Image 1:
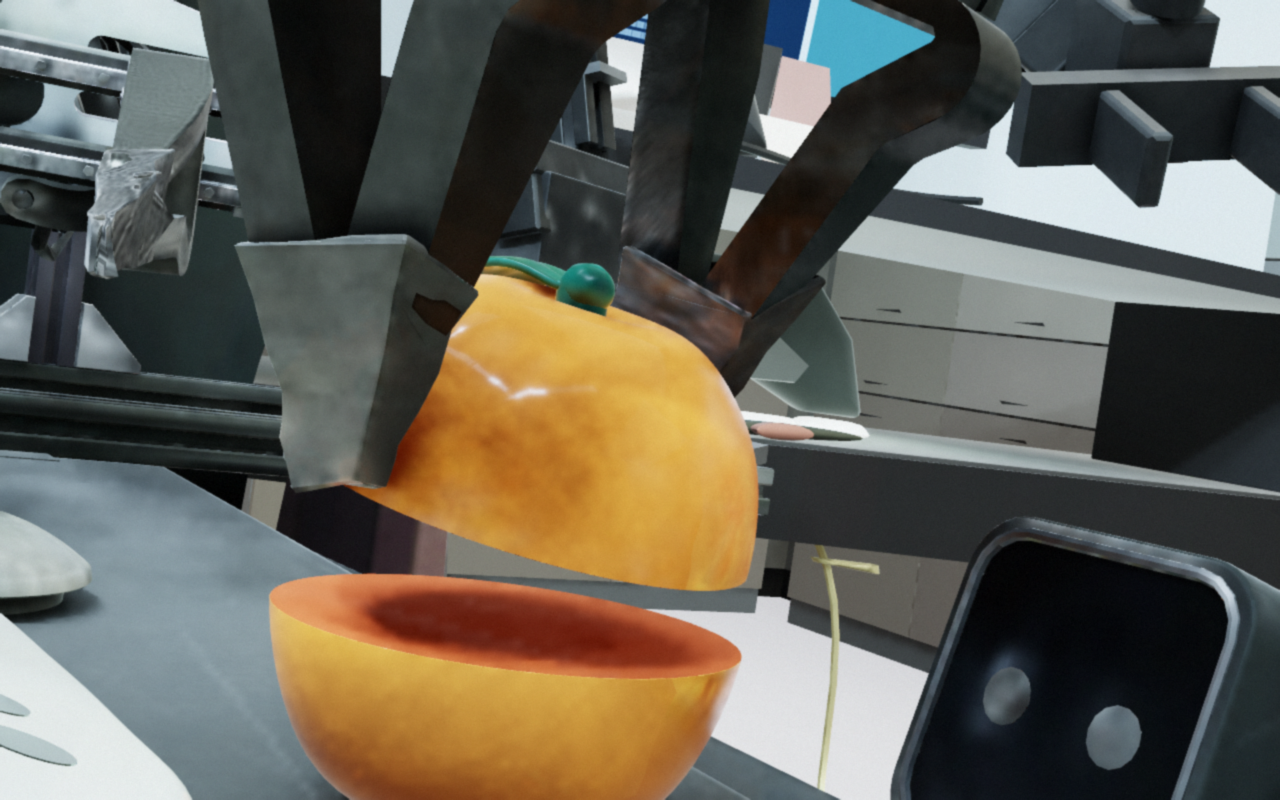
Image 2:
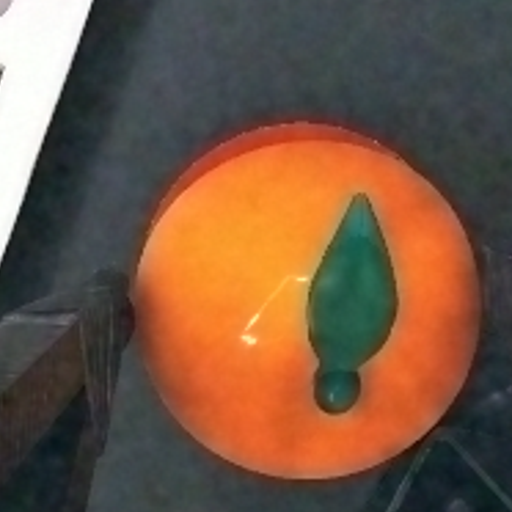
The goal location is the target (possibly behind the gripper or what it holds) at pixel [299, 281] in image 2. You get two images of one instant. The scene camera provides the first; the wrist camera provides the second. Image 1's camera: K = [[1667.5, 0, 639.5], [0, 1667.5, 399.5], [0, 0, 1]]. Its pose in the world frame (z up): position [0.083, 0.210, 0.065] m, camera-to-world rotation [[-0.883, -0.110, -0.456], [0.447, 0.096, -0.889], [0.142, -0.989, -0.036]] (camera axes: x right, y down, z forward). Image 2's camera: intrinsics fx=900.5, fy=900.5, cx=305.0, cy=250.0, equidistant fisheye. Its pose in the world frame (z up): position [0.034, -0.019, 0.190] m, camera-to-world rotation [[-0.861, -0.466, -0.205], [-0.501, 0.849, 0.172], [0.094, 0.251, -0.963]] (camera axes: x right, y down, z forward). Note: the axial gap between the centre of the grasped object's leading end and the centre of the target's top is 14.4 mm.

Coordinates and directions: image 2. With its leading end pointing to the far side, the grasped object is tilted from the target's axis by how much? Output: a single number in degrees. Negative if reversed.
-11
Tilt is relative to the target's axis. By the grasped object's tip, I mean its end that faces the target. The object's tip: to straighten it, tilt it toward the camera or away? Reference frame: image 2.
Away, by 11°.
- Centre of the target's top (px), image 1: (508, 620)
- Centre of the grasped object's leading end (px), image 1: (521, 508)
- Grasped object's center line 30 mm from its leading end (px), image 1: (592, 283)
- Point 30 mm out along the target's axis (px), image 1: (541, 387)
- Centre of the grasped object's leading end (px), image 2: (306, 303)
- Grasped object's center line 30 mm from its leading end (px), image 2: (330, 401)
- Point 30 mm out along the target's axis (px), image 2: (316, 335)
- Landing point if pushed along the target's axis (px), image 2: (299, 279)
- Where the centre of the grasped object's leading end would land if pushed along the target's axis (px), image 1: (505, 619)
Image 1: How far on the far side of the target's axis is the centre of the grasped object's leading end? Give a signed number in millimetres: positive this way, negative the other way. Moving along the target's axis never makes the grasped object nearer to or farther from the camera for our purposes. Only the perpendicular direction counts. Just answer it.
0.2
